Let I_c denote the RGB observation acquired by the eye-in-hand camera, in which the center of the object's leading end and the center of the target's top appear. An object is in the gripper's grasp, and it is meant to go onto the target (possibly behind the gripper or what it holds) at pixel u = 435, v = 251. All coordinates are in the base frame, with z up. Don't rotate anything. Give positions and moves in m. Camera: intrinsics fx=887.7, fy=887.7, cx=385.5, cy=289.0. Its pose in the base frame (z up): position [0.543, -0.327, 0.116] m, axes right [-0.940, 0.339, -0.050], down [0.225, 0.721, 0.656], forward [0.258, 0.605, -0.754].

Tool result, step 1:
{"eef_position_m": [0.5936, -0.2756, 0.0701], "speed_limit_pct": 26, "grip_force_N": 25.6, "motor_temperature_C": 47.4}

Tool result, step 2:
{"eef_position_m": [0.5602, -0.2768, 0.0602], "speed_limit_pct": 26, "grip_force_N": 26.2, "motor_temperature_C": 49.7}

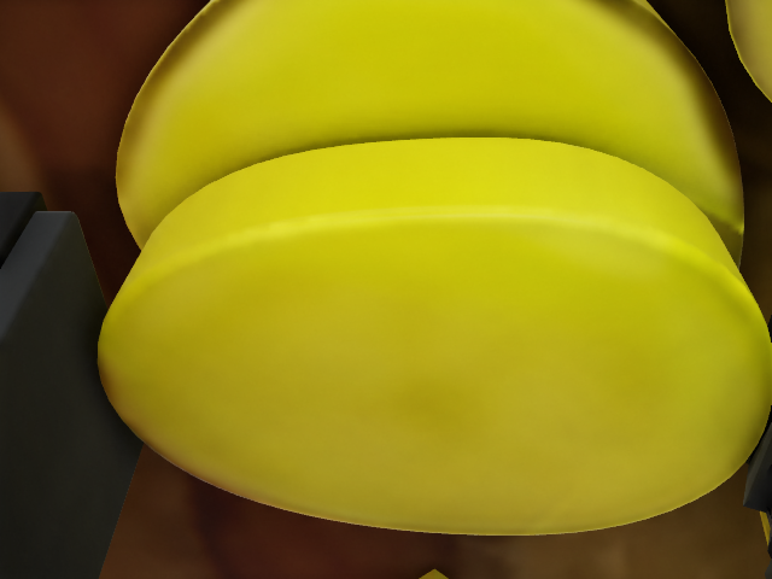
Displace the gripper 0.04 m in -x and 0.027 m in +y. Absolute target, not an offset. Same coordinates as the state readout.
[0.5202, -0.2498, 0.0602]
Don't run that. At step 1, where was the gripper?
[0.5936, -0.2756, 0.0701]
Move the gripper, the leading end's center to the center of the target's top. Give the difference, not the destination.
[-0.0016, -0.0050, -0.0031]
